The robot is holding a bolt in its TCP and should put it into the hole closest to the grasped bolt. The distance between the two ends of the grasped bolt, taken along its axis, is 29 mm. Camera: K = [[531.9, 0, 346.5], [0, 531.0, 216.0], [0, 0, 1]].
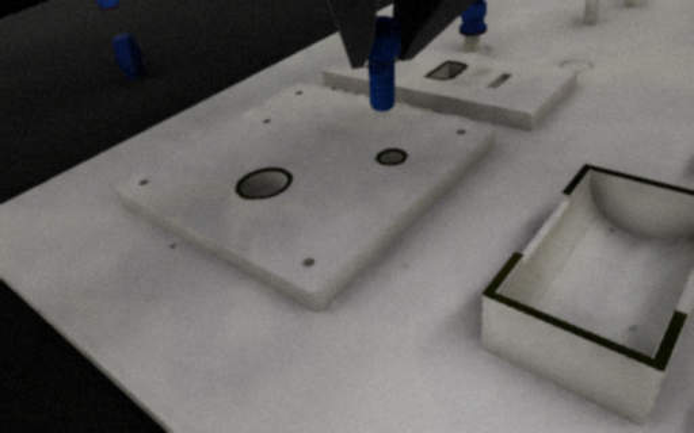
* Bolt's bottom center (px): (382, 104)
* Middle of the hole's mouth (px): (391, 156)
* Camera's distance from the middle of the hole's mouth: 20.5 cm
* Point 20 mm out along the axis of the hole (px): (387, 109)
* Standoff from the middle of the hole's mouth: 26.5 mm
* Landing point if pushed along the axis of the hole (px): (388, 170)
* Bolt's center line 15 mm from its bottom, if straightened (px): (378, 61)

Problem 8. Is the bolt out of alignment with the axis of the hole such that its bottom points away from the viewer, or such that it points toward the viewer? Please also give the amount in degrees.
12° away

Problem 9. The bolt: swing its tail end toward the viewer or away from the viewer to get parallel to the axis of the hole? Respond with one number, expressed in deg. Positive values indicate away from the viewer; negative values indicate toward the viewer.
12

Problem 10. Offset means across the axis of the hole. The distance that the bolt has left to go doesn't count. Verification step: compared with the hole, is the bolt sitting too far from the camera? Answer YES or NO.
NO

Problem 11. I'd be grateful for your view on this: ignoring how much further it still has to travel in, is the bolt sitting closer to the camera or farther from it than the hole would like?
closer

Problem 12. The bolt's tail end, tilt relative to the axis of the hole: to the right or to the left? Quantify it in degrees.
2° right

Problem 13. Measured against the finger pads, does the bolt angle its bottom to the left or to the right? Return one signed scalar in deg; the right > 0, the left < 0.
4
